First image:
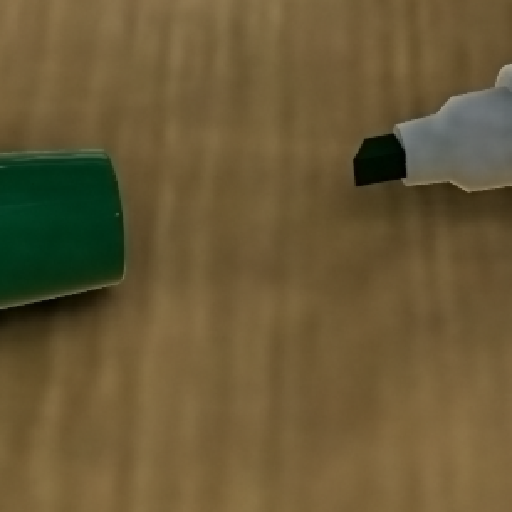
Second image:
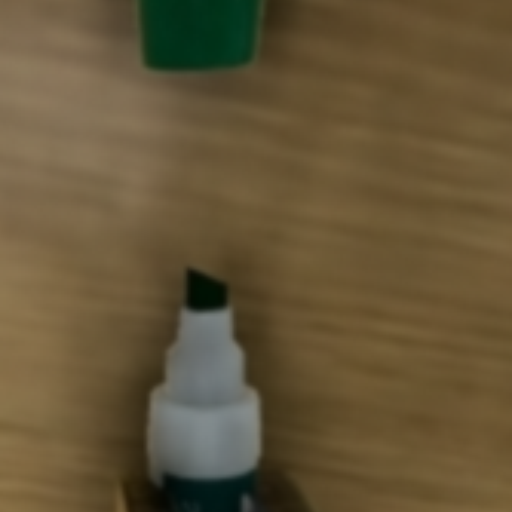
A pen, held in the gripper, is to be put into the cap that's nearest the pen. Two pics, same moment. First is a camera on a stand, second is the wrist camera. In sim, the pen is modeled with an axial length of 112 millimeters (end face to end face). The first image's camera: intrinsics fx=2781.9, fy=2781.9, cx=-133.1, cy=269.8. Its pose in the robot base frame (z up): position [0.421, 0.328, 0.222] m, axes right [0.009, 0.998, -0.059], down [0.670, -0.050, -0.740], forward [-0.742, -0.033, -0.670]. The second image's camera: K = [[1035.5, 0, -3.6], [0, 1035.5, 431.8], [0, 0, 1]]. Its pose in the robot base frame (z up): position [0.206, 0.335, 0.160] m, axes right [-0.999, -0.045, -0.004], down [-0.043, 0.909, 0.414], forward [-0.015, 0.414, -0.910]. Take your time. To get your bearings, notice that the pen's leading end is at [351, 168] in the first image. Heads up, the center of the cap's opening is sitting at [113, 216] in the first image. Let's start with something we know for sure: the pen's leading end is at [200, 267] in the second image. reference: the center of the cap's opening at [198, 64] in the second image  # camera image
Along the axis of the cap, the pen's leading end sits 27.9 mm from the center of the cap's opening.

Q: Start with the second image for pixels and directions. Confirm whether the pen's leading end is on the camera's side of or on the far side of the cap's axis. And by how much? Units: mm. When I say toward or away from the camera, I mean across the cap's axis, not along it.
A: Camera's side, 2.5 mm

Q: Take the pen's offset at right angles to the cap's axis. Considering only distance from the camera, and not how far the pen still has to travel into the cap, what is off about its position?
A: It is too close to the camera

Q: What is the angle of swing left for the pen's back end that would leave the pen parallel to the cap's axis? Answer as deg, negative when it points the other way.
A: 0

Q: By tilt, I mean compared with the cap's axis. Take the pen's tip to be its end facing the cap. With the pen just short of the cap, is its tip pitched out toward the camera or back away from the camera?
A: Back away from the camera
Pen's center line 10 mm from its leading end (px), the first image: [436, 152]
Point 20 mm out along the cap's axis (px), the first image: [283, 195]
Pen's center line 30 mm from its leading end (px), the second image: [196, 459]
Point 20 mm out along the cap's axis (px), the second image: [196, 209]
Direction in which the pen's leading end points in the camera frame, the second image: [-0.05, -0.94, -0.33]
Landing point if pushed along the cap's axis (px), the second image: [203, 66]
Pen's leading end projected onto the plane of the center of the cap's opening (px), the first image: [112, 197]

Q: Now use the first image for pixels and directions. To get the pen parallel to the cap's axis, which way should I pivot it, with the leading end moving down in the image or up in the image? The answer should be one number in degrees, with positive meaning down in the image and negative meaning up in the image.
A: -3

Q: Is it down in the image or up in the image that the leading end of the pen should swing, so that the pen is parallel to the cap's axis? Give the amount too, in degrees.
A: Up, 3 degrees
